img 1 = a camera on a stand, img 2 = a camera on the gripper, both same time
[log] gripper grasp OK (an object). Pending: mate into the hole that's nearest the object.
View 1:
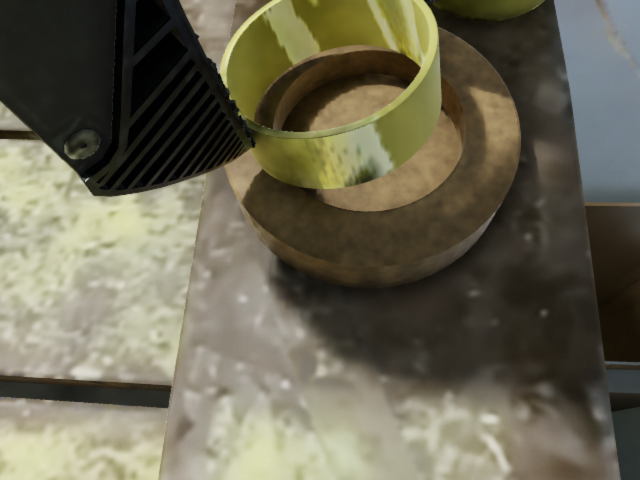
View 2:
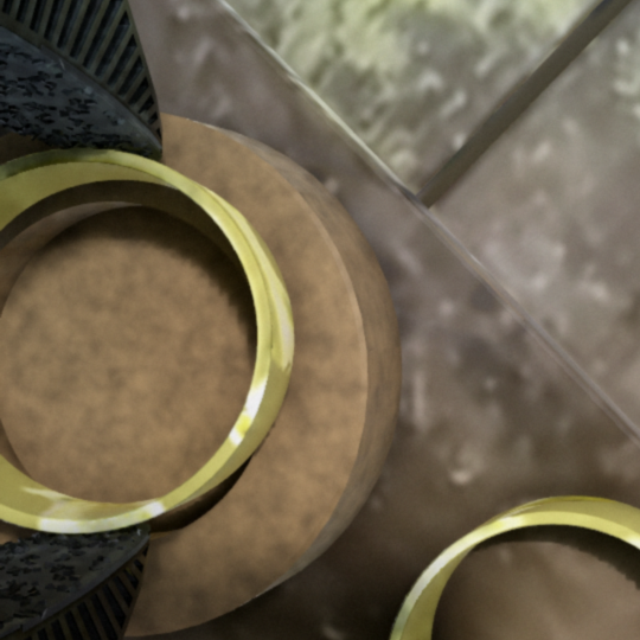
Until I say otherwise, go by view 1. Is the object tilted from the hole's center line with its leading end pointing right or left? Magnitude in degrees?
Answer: 11° right

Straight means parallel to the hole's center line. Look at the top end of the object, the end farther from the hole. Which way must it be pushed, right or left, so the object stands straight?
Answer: Right

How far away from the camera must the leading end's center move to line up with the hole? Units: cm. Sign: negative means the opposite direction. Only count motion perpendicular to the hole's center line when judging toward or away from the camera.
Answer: -0.01

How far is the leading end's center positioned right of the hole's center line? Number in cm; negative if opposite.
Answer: -0.75

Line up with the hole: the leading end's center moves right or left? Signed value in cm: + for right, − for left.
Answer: +0.75

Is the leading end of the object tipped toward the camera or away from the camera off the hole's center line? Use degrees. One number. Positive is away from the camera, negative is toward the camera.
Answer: -7

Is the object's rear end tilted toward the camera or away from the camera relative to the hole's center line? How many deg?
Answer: 7° away
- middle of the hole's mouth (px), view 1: (368, 125)
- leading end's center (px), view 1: (341, 110)
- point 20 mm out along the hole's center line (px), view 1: (371, 76)
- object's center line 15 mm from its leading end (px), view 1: (328, 67)
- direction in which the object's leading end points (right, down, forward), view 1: [0.23, 0.49, 0.84]
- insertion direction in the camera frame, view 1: [0.05, 0.38, 0.92]
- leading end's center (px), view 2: (121, 341)
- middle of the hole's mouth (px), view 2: (110, 373)
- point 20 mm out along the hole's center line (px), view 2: (38, 382)
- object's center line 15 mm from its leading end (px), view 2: (90, 339)
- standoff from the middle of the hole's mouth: 0.64 cm
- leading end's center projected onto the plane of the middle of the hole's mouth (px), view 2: (142, 339)
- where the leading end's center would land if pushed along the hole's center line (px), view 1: (341, 124)
